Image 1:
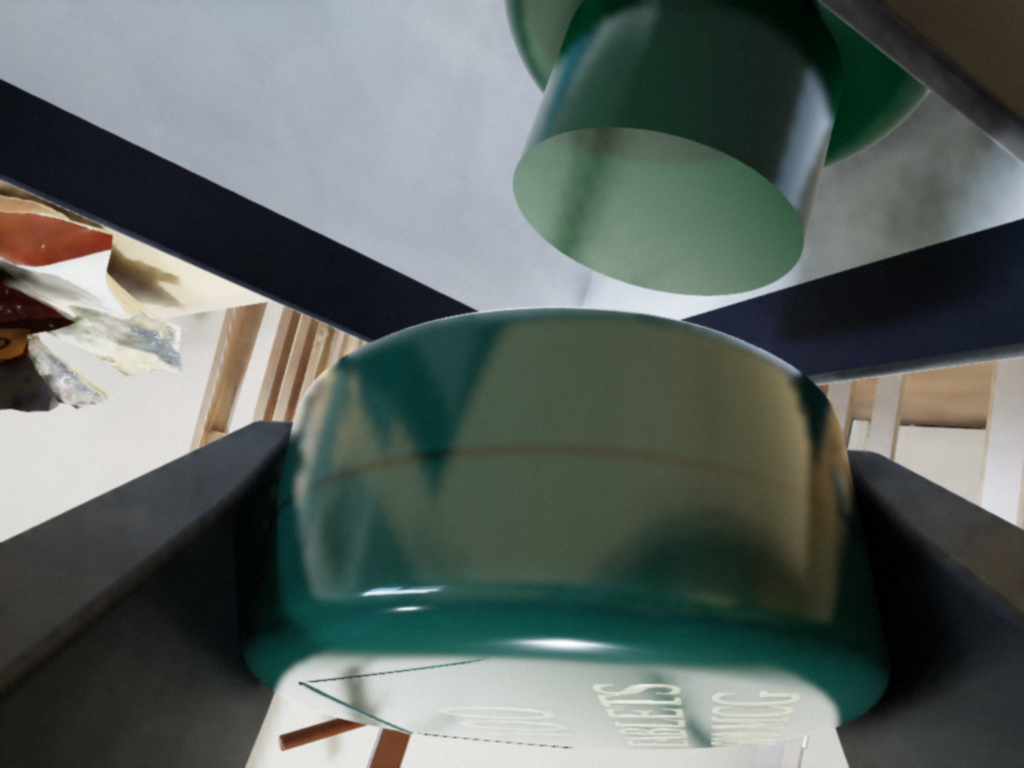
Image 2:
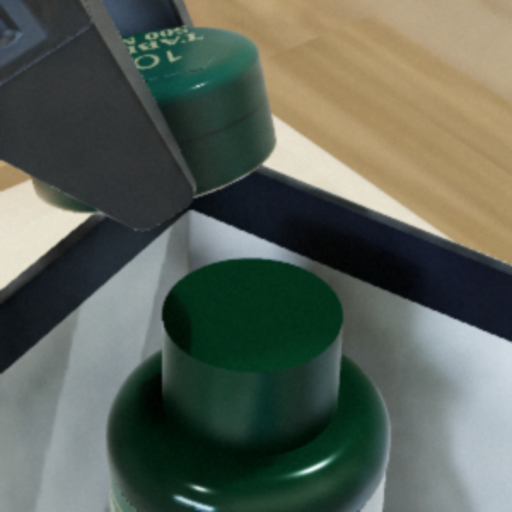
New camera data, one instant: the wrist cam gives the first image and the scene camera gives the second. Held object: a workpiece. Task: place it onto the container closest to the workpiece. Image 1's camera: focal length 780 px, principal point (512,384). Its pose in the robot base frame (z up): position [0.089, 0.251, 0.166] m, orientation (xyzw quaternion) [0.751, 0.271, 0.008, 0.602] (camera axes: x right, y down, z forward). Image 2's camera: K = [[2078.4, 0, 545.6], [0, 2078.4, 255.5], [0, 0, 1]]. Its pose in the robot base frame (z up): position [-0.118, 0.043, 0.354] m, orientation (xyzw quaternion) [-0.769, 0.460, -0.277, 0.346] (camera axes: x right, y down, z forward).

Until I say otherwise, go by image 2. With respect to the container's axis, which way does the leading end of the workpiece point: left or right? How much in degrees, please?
12.7° right

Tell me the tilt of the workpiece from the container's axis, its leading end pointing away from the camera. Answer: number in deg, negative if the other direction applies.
-16.6

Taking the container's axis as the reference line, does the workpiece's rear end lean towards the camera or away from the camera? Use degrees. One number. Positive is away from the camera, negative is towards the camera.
16.6

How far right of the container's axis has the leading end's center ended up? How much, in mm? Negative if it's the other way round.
-16.1

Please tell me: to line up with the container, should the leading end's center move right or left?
right
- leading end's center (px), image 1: (561,458)
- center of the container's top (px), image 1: (651,224)
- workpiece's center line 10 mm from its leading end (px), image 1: (558,589)
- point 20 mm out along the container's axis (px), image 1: (597,396)
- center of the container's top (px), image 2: (253,313)
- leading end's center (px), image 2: (157,167)
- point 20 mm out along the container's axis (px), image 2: (255,220)
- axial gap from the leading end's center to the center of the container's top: 30.5 mm
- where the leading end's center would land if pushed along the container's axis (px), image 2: (158,311)
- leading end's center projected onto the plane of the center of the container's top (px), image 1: (666,129)
